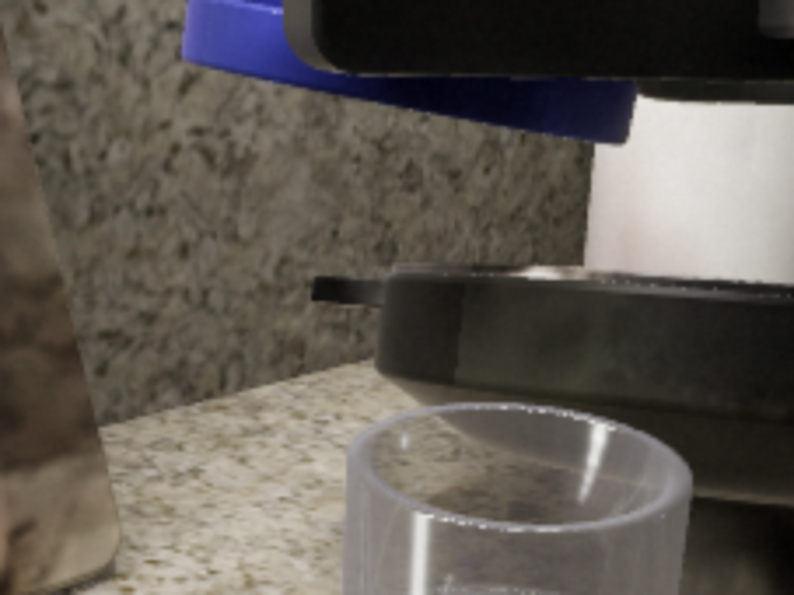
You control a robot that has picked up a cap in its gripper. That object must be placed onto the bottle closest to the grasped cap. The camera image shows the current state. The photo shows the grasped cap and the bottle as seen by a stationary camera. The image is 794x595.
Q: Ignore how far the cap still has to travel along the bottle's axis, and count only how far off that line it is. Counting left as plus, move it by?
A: -9.6 mm
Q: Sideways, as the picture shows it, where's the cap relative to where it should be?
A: Too far left
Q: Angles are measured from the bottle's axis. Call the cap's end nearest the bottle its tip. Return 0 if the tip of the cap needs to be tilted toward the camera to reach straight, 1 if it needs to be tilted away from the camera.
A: 1
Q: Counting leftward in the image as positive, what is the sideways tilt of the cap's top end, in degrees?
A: -6.6°
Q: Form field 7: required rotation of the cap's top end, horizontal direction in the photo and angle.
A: Left, 6.6°
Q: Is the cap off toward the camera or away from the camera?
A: away from the camera
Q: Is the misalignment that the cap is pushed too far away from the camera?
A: Yes
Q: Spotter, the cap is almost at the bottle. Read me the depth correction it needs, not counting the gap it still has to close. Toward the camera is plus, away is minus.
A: +4.0 mm
